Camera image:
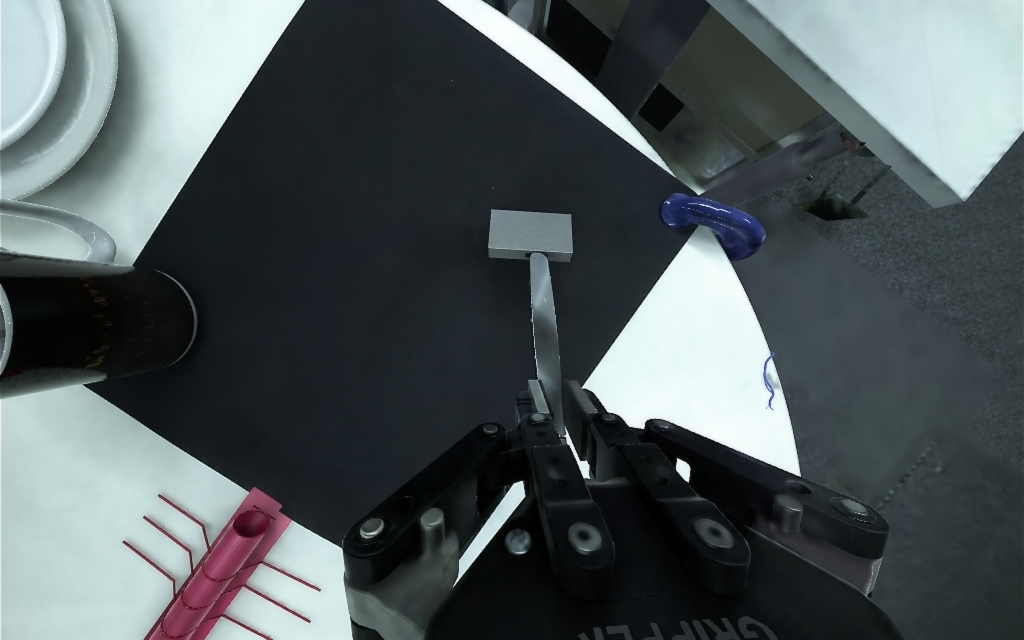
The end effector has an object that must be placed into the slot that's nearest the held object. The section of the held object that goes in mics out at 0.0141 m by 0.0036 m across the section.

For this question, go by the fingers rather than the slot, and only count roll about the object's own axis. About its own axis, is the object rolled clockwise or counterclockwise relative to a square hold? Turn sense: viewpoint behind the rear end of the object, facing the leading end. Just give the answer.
clockwise
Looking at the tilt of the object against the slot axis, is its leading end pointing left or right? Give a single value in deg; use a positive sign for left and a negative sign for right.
5
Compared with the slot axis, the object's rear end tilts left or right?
right
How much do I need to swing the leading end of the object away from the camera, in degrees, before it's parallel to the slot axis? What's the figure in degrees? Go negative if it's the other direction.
-1
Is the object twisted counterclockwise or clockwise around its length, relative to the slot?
clockwise
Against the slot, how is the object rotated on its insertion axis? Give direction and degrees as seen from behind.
Clockwise 14°
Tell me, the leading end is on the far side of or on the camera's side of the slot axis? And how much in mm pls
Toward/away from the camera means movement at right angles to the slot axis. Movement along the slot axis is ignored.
camera's side, 4 mm
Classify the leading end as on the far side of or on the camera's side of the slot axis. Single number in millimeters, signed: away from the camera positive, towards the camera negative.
-4
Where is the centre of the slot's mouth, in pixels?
x=536, y=255
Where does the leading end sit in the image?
x=537, y=254
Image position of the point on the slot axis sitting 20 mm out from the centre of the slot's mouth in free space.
x=536, y=281
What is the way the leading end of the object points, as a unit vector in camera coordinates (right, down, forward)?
[-0.04, -0.90, 0.43]
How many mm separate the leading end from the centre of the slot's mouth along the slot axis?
2 mm
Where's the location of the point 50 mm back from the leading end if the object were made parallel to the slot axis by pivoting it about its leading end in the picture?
x=537, y=324
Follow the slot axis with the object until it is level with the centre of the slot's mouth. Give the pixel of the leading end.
x=537, y=251
